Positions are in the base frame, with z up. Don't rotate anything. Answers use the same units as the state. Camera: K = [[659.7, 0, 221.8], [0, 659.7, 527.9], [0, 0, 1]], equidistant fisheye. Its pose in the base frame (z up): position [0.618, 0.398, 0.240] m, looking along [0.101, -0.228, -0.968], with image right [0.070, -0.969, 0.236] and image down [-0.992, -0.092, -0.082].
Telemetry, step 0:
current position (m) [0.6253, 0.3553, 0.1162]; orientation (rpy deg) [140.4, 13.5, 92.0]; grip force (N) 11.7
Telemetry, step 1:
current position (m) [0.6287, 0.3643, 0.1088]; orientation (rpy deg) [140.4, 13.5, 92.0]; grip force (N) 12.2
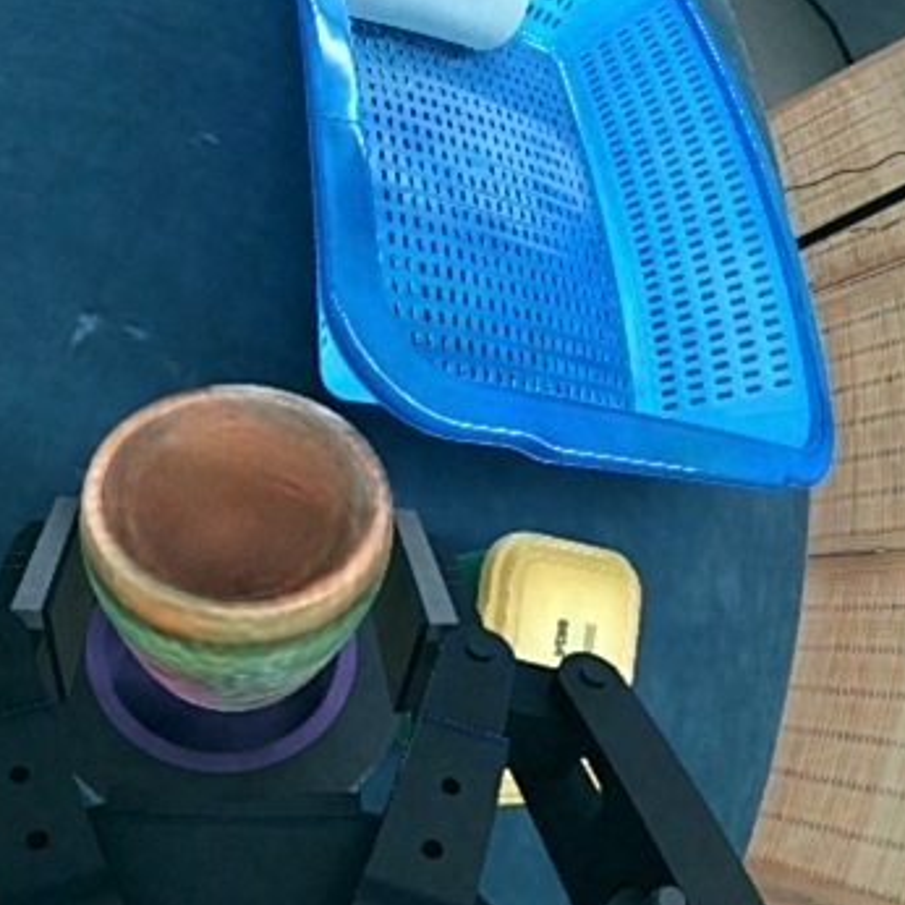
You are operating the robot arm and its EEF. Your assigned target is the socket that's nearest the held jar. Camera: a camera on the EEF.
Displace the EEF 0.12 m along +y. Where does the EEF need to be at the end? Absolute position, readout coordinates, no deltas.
[0.6287, 0.4843, 0.1088]
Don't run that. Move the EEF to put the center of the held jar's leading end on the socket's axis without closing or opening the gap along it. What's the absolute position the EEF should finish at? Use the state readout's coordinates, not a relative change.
[0.6289, 0.3666, 0.1081]
